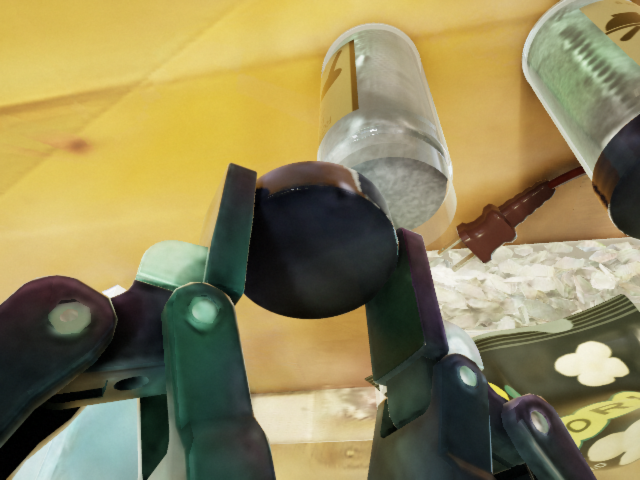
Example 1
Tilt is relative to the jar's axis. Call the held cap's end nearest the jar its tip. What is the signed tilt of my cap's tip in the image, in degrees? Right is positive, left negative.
-5°
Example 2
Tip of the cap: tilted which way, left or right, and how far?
5° to the left
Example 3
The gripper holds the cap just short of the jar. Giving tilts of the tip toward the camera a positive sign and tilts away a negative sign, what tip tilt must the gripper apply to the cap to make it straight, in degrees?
+9°
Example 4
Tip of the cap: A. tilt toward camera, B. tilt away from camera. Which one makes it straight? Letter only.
A
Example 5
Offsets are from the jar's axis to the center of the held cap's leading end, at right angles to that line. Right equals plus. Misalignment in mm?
-22 mm
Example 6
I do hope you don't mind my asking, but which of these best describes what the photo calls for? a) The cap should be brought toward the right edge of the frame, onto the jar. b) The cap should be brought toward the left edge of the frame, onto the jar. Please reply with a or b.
a
